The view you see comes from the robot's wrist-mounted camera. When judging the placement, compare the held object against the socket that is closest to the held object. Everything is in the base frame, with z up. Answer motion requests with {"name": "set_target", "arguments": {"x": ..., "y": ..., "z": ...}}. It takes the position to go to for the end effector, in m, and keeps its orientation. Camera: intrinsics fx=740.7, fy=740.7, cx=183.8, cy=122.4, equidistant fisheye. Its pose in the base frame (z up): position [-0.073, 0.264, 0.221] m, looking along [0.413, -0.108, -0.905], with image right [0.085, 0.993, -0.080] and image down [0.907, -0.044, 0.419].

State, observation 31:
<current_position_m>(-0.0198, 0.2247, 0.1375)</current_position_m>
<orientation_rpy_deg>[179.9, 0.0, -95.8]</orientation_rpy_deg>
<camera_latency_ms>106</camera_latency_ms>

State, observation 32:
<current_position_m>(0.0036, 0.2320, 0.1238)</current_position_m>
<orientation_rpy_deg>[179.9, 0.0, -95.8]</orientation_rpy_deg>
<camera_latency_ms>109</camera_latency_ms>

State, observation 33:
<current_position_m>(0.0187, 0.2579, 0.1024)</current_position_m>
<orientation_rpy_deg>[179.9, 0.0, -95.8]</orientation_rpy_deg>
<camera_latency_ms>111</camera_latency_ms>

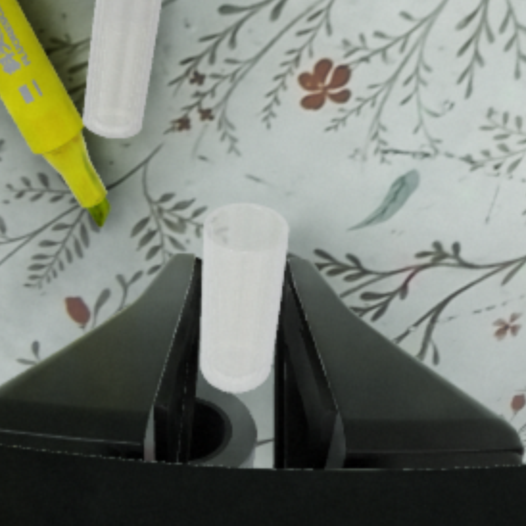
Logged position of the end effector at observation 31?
(-0.0198, 0.2247, 0.1375)
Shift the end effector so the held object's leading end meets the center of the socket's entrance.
{"name": "set_target", "arguments": {"x": 0.0385, "y": 0.2456, "z": 0.1022}}
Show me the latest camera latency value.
111 ms
